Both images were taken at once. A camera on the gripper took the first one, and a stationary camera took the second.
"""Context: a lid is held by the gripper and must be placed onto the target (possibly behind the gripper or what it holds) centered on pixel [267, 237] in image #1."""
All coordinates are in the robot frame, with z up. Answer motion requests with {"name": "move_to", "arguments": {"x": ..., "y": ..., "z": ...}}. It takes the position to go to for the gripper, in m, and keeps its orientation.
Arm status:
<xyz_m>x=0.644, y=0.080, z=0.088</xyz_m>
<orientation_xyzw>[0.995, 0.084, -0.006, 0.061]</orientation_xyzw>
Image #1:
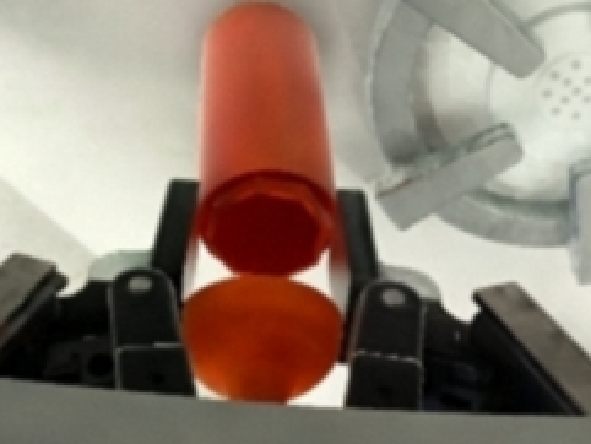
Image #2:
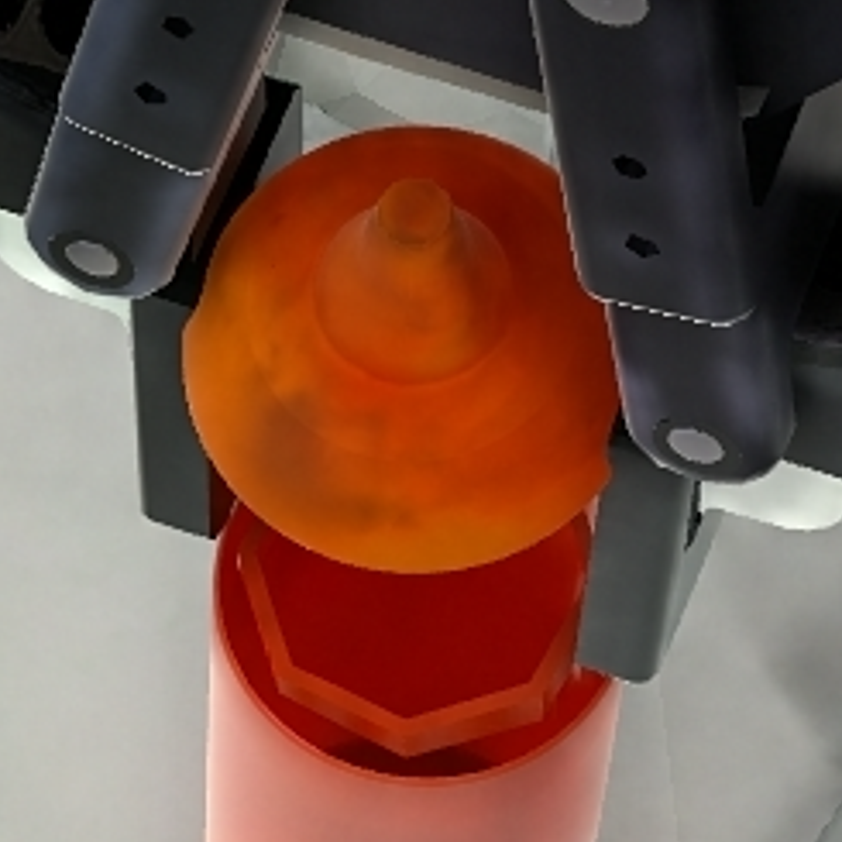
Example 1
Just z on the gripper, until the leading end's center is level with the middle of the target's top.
{"name": "move_to", "arguments": {"x": 0.644, "y": 0.080, "z": 0.055}}
